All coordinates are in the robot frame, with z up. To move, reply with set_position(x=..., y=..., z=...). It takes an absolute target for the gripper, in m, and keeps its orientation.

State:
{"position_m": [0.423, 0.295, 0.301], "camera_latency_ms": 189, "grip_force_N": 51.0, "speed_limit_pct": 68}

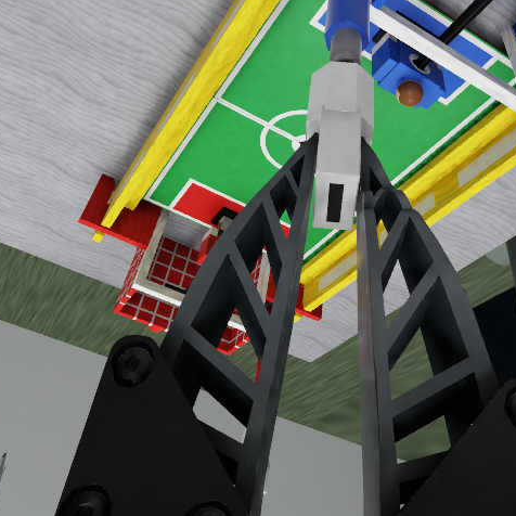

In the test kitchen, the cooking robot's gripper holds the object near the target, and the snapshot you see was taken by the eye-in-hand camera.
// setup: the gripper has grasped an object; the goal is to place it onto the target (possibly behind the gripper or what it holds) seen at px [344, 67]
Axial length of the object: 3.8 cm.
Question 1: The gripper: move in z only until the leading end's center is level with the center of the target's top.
set_position(x=0.423, y=0.295, z=0.299)
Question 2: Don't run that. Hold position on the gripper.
set_position(x=0.423, y=0.295, z=0.301)
